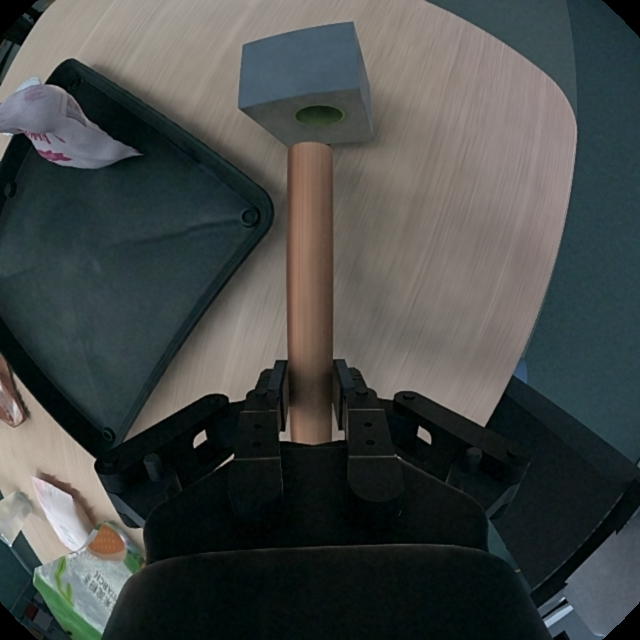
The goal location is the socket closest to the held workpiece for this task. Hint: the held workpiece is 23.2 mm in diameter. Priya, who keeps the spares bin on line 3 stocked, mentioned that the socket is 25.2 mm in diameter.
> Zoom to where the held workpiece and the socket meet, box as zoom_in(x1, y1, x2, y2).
zoom_in(180, 60, 420, 300)
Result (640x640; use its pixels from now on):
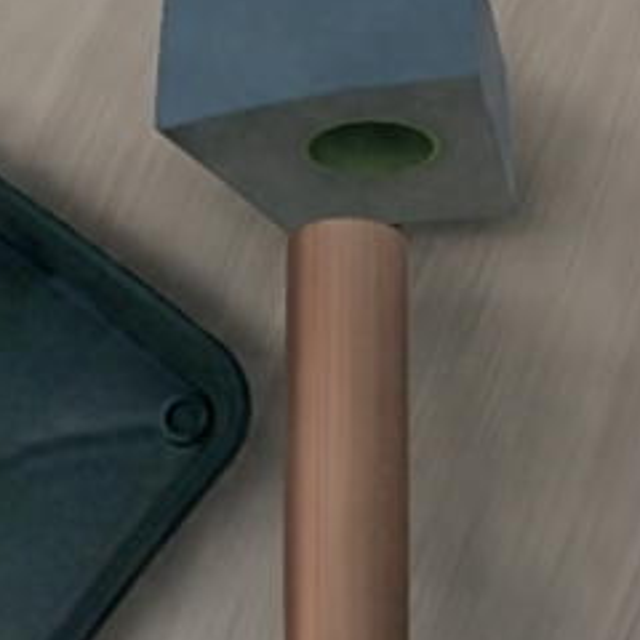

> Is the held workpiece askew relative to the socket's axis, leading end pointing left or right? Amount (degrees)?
Right, 1°

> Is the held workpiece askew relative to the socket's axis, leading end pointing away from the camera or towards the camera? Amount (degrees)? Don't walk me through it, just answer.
Away, 5°

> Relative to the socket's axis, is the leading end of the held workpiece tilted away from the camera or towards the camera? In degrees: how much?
Away, 5°
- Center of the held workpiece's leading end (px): [347, 240]
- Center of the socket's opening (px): [370, 149]
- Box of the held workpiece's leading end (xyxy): [287, 214, 407, 262]
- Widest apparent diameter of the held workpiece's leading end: 121 px
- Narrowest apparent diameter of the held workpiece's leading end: 48 px
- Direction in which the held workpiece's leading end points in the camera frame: [0.00, -0.99, -0.15]
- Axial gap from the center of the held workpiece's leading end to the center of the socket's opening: 21.6 mm
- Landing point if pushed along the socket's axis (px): [345, 145]
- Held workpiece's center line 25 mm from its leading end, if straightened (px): [349, 360]
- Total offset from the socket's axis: 5.3 mm
